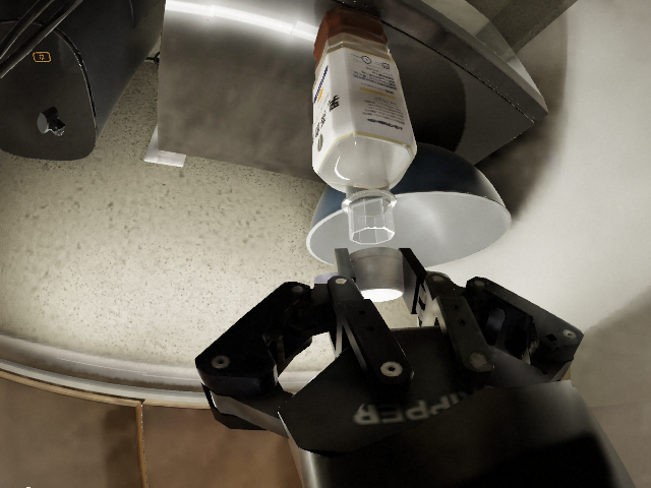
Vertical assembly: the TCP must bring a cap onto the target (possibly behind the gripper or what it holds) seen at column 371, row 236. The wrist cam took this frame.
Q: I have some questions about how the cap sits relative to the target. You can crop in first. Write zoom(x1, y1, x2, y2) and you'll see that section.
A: zoom(320, 210, 430, 320)
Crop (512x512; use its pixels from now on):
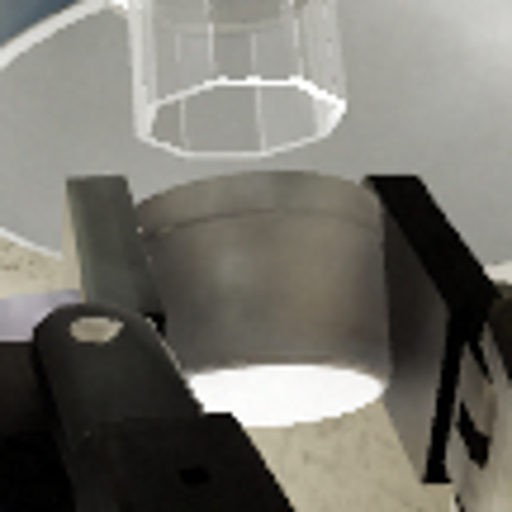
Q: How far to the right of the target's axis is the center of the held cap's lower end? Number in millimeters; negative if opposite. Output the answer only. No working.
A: 0.1
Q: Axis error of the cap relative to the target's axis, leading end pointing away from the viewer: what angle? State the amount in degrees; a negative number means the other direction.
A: 4
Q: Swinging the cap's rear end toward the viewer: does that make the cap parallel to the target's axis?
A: No
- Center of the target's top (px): [240, 121]
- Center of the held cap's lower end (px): [249, 222]
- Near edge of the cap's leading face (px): [244, 169]
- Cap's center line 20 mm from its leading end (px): [261, 385]
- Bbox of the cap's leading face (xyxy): [117, 168, 381, 268]
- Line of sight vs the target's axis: 68°
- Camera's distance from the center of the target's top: 17.4 cm
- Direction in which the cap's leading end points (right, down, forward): [-0.01, -0.91, 0.42]
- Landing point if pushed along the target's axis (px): [241, 121]
